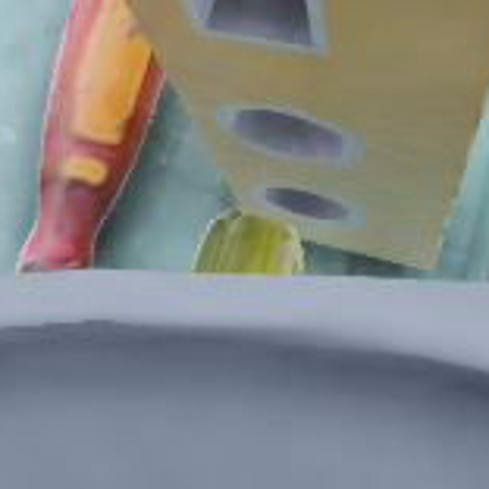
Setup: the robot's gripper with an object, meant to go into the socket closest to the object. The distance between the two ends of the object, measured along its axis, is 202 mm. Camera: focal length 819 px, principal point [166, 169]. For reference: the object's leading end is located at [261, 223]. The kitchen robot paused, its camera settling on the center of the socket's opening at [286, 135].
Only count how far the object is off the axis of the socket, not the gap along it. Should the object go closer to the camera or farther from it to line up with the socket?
Closer
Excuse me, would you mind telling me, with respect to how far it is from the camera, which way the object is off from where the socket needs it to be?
Too far from the camera
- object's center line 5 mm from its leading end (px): [253, 249]
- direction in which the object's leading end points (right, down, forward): [0.31, -0.91, 0.28]
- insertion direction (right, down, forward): [0.29, -0.93, 0.24]
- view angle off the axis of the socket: 72°
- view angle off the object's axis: 75°
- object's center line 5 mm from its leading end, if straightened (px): [253, 249]
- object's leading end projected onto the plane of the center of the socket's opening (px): [281, 151]
